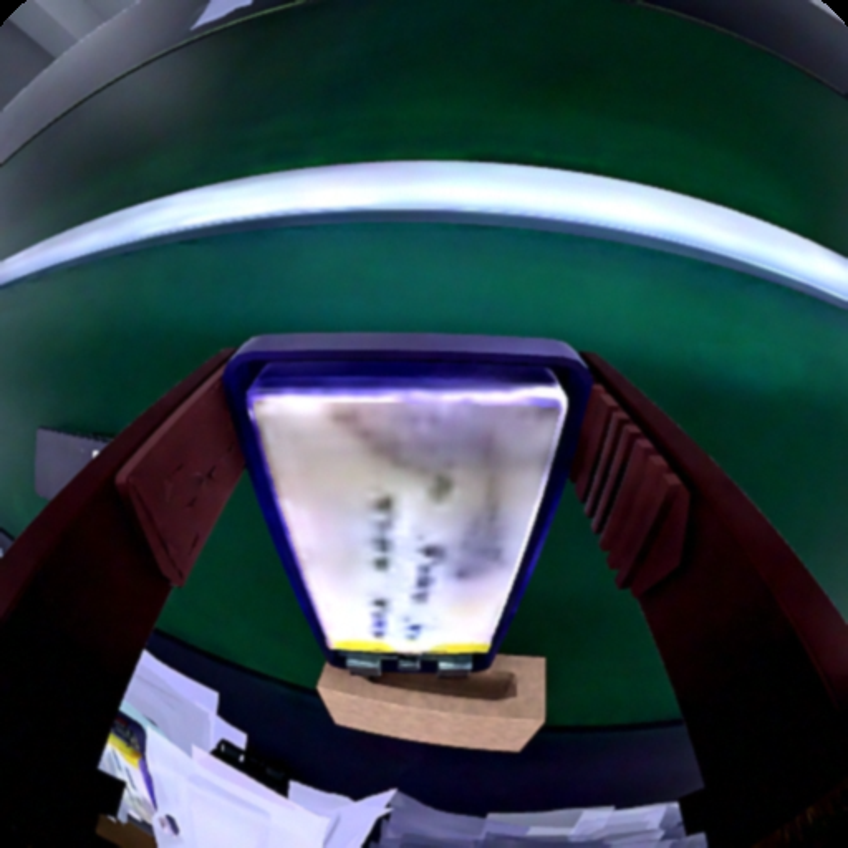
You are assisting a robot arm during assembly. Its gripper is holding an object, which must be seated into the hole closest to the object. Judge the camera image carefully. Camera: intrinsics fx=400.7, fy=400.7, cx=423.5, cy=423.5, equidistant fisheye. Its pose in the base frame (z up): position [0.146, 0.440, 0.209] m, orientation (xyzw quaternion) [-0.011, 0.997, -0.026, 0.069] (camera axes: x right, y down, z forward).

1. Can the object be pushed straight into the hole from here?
Not yet. Swing the object's rear end 6° to the far side, pivoting on its leading end. Roll it 10° clockwise, as seen from its rear end. Shift the object 11.4 mm right and 4.9 mm to the near side. Then push it straight in.
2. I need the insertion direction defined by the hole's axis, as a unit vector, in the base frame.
[0.06, 0.85, -0.53]
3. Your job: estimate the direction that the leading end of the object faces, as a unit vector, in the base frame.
[0.09, 0.78, -0.62]
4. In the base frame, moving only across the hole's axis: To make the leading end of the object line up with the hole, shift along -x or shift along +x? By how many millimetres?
-x, 11.8 mm
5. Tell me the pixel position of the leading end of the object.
[409, 665]
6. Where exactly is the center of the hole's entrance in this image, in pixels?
[436, 678]
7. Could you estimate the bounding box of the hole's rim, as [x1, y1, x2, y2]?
[354, 652, 517, 700]
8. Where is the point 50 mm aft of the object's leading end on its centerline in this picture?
[408, 612]
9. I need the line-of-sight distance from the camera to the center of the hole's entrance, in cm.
17.6 cm
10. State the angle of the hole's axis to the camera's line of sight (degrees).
24°
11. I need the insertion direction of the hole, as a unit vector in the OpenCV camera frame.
[-0.01, 0.87, 0.49]
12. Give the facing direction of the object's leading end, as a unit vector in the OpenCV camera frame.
[-0.02, 0.81, 0.58]
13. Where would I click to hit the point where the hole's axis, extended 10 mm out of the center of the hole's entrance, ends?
[437, 668]
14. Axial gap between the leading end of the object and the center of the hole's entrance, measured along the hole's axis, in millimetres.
2.3 mm
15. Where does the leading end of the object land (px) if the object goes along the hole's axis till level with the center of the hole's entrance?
[409, 667]
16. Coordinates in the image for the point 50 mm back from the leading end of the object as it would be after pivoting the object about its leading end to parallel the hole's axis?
[407, 598]
